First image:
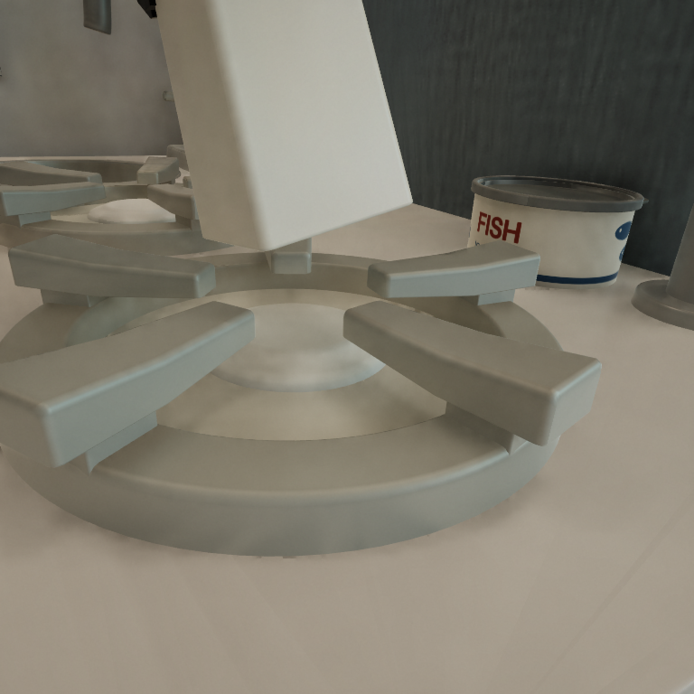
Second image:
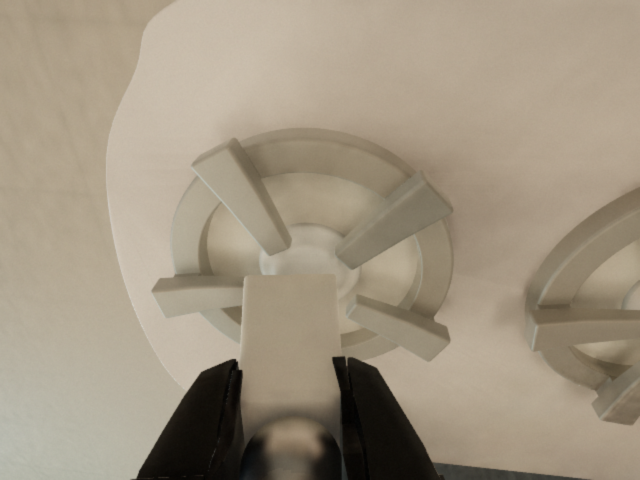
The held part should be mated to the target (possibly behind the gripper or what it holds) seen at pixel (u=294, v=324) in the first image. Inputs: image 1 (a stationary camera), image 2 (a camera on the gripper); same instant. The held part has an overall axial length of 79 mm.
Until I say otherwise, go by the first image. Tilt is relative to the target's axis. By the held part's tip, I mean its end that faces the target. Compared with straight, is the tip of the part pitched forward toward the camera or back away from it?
The tip is pitched forward toward the camera.

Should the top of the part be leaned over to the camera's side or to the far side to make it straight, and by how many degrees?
To the camera's side, 3 degrees.

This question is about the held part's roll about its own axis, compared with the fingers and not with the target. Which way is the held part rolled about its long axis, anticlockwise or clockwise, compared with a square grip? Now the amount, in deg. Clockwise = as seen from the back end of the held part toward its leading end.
Clockwise, 1 deg

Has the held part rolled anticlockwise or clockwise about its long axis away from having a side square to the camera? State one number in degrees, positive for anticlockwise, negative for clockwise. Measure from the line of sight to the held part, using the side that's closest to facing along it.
+26

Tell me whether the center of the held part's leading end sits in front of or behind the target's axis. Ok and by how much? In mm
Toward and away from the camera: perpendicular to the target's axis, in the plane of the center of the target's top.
In front, 4 mm

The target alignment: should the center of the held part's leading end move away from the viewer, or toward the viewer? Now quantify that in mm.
Away, 4 mm

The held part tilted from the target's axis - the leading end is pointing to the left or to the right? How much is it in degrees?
Right, 14 deg

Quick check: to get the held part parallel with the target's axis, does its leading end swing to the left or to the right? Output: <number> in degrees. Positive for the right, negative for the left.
-14
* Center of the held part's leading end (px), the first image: [303, 222]
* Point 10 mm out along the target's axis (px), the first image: [294, 286]
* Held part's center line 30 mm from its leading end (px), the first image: [269, 73]
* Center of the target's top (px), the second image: [308, 273]
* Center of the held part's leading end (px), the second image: [291, 312]
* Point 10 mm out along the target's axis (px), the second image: [306, 287]
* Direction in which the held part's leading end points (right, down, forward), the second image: [-0.07, -0.39, 0.92]
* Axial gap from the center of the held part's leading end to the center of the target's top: 26 mm
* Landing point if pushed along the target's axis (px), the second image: [299, 272]
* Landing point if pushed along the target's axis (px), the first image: [301, 330]
